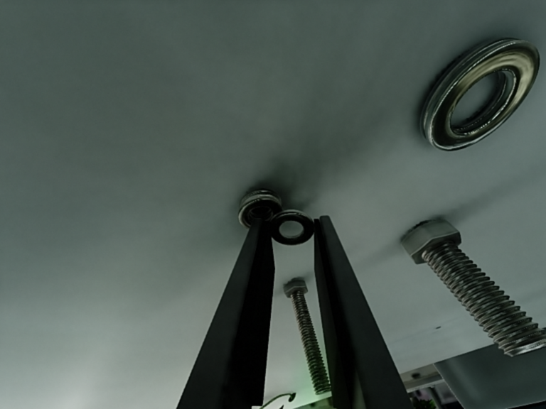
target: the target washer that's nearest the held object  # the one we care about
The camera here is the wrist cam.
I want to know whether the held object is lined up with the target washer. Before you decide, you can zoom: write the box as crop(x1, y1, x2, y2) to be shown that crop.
crop(190, 150, 340, 300)
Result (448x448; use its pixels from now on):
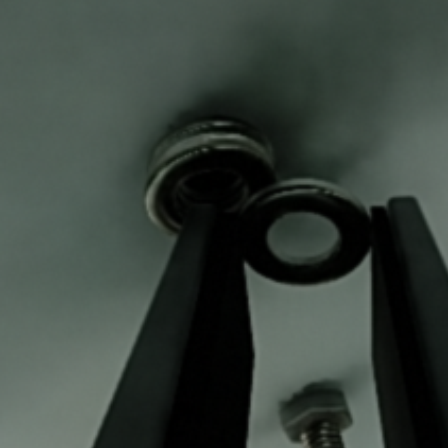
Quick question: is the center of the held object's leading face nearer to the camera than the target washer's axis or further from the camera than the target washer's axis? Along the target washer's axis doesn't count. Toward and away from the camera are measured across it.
further
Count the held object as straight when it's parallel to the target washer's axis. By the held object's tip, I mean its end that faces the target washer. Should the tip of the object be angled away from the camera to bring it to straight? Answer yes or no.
no
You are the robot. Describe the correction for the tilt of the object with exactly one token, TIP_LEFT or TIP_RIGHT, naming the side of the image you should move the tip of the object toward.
TIP_LEFT
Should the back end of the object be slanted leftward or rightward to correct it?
It should be slanted rightward.
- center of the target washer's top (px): (212, 198)
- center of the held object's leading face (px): (302, 231)
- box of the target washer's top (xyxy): [144, 146, 278, 243]
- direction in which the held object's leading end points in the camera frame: [0.06, -0.59, 0.81]
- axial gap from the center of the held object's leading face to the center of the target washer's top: 5 mm
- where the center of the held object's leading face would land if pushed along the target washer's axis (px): (294, 205)
